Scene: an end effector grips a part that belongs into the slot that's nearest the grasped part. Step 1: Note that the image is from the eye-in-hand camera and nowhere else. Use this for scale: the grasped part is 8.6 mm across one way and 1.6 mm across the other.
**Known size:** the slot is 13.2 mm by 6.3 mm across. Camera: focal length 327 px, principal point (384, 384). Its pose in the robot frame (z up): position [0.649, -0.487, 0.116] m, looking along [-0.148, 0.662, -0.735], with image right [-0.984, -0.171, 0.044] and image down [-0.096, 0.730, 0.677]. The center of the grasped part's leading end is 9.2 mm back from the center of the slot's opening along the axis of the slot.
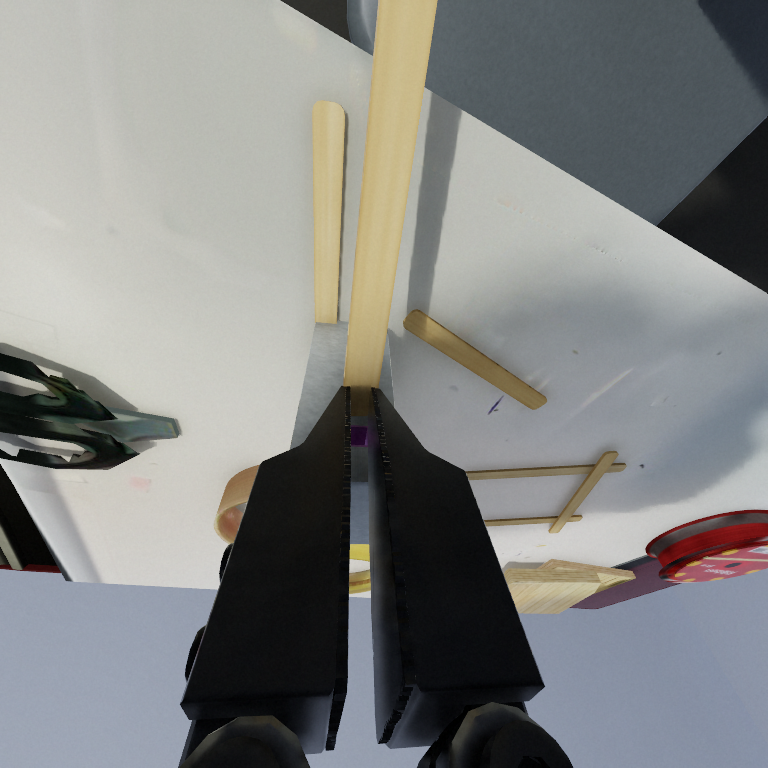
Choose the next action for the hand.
Swing the part's rear end 14° to the near side, pivoting on its leading end. Turn it 7° clockwise, as seen from its rear end. Move the part 3.1 mm left. Then push it straight in.
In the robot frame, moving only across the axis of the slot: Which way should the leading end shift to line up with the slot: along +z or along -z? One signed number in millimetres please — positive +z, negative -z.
-0.4
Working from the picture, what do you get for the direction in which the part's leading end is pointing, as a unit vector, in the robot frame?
[-0.02, 0.97, 0.24]
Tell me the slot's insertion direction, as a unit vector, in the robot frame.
[-0.04, 1.00, 0.00]
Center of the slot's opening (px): (343, 435)
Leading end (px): (357, 414)
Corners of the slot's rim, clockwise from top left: (320, 425), (367, 427), (367, 445), (318, 443)
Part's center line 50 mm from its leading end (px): (384, 191)
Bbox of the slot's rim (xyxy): [318, 425, 367, 445]
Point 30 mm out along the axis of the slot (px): (350, 347)
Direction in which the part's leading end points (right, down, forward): [-0.14, 0.87, 0.47]
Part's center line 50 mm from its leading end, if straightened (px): (383, 199)
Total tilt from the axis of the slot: 14°
